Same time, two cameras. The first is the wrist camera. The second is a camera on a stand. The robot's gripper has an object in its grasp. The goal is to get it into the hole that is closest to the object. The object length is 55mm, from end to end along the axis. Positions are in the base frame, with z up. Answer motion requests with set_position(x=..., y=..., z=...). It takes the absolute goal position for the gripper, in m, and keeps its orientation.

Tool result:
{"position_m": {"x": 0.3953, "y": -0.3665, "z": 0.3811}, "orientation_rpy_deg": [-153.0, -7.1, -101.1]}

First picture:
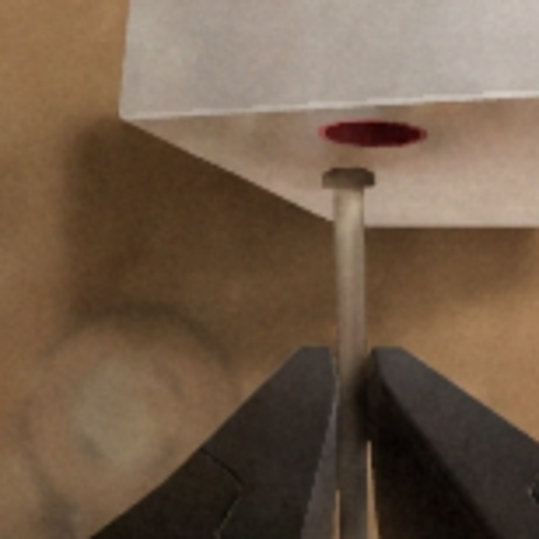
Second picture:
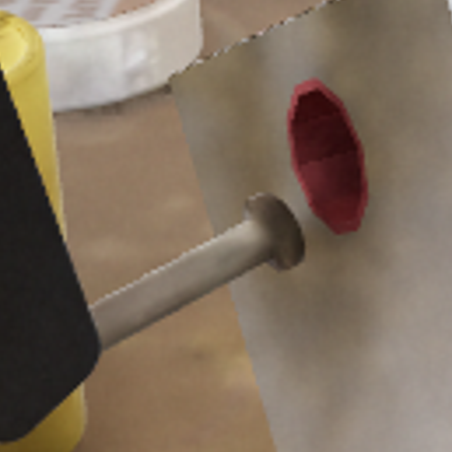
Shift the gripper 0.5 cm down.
set_position(x=0.3953, y=-0.3665, z=0.3761)
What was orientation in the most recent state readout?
[-153.0, -7.1, -101.1]
